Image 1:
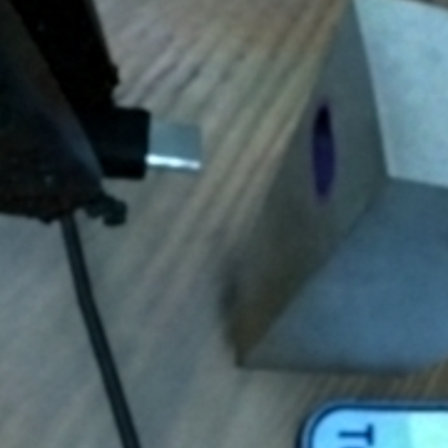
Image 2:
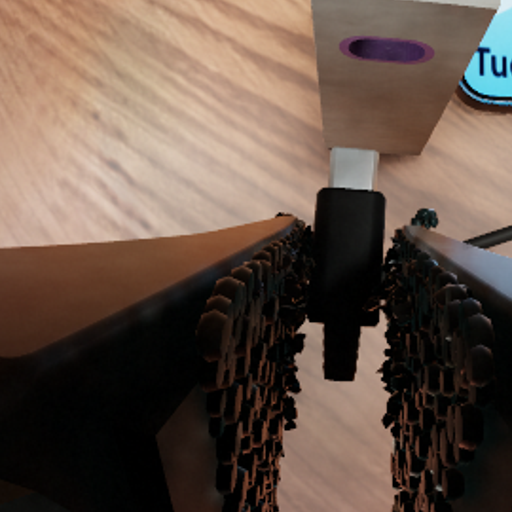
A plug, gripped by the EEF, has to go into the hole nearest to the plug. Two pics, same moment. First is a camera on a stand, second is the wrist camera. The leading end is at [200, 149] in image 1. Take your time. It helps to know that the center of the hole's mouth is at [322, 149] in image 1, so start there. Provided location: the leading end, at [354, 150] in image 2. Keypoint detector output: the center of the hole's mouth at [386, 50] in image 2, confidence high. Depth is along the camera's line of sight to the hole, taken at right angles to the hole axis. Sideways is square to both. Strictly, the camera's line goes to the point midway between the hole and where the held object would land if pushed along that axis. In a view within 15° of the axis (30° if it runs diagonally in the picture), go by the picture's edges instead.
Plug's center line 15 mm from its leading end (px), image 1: [97, 140]
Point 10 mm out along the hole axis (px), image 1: [248, 140]
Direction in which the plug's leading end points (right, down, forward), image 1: [0.99, 0.07, 0.08]
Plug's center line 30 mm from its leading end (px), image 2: [342, 325]
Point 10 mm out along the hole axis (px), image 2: [382, 106]
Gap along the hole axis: 15 mm
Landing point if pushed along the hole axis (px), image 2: [361, 68]
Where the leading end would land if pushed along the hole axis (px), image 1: [303, 160]
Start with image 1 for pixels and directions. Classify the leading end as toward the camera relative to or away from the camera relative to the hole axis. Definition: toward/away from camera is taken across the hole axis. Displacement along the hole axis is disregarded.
Away
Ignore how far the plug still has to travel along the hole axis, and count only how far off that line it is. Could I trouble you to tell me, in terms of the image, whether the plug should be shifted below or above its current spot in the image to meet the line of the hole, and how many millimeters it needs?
Above, 2 mm
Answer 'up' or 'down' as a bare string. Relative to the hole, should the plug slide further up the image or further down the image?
up
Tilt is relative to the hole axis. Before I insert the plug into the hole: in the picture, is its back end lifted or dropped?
Lifted
